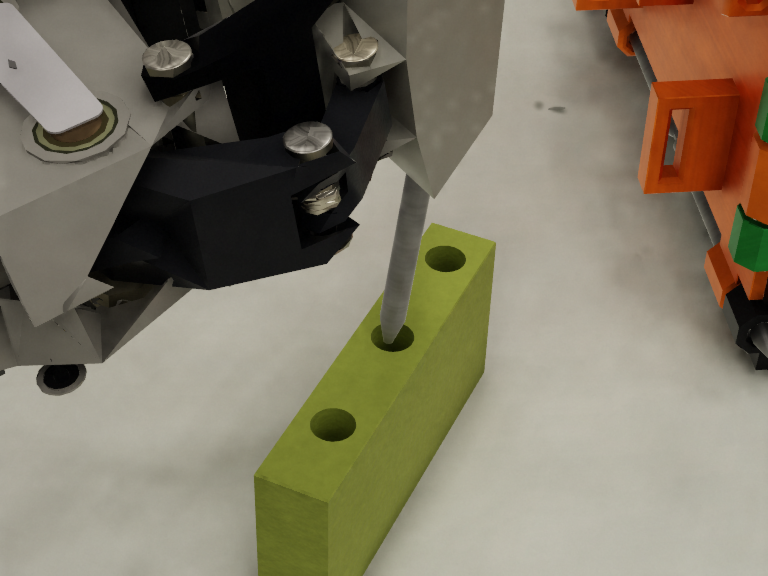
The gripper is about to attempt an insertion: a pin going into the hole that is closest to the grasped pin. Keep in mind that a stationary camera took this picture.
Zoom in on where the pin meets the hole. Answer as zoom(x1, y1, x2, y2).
zoom(290, 230, 490, 430)
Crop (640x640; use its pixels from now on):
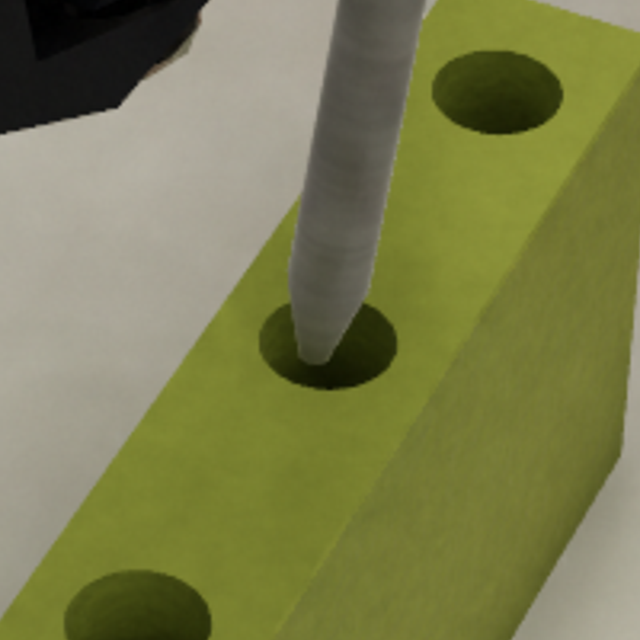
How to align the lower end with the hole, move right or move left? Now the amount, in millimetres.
1.0 mm right
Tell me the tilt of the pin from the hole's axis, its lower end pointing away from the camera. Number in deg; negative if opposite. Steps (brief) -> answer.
If it were straight, the pin would be seen about 47° from end-on
It's seen about 53° from end-on
Its top leans 53 - 47 = 6° away from the camera, so its lower end points towards the camera
=> -6
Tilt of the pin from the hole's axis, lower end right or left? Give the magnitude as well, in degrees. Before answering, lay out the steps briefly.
Lower end at (313,358)
30 mm back along its center line: (379,14)
If it were straight, that would be at (324,37)
The difference has a component of 53.7 px right
At about 14.63 px/mm, that's 53.7 / 14.63 = 3.7 mm
Its top leans asin(3.7 / 30) = 7° that way, so its lower end points left
=> 7° left
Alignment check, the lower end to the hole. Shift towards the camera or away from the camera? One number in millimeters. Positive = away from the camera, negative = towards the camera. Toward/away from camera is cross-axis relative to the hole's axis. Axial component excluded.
7.9
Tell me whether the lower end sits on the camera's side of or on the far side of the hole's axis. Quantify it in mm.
7.9 mm to the camera's side
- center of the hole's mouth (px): (328,342)
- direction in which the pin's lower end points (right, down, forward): [-0.15, 0.81, 0.57]
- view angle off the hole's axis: 47°
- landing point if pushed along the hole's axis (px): (311,415)
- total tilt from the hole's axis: 9°
